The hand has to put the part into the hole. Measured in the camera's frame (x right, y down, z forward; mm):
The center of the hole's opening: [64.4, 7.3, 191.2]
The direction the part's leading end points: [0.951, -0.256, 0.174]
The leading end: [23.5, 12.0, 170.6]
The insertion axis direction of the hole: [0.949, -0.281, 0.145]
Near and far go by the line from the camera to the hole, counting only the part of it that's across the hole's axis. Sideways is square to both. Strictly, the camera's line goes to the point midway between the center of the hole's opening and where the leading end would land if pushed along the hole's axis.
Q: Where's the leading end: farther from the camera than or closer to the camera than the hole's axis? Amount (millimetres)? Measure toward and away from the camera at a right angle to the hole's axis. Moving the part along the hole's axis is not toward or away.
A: Closer, 15 mm
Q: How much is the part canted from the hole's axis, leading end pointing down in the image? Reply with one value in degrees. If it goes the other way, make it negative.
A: 1
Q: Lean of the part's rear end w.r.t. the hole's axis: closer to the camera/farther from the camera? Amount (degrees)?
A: Closer, 2 degrees
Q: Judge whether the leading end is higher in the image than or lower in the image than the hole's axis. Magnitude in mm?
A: Higher, 5 mm
